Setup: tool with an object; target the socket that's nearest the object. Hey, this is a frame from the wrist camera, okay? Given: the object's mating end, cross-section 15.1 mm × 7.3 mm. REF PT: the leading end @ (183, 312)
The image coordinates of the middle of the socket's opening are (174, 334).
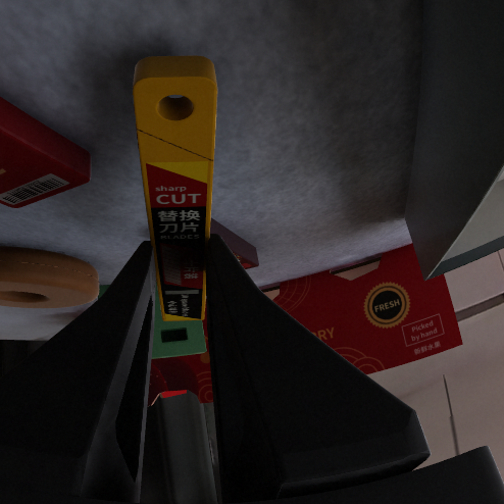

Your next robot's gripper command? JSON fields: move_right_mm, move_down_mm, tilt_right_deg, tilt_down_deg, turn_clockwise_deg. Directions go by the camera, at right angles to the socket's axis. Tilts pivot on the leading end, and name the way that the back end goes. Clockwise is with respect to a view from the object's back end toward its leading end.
{"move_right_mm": 0.0, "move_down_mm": -0.7, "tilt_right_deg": 4, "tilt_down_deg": 15, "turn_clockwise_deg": -6}

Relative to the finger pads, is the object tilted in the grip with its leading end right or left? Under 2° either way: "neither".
neither

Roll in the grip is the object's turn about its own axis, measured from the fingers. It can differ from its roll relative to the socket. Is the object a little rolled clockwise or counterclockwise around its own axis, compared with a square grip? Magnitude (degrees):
counterclockwise, 2°
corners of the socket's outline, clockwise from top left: (160, 330), (186, 327), (188, 339), (162, 342)
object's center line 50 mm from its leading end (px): (180, 240)

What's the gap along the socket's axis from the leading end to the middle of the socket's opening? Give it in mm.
Hard to tell when looking along the axis: probably 91 to 118 mm. A side view would help.
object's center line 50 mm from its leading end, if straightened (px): (193, 286)
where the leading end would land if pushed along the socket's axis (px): (174, 336)
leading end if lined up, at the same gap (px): (183, 310)
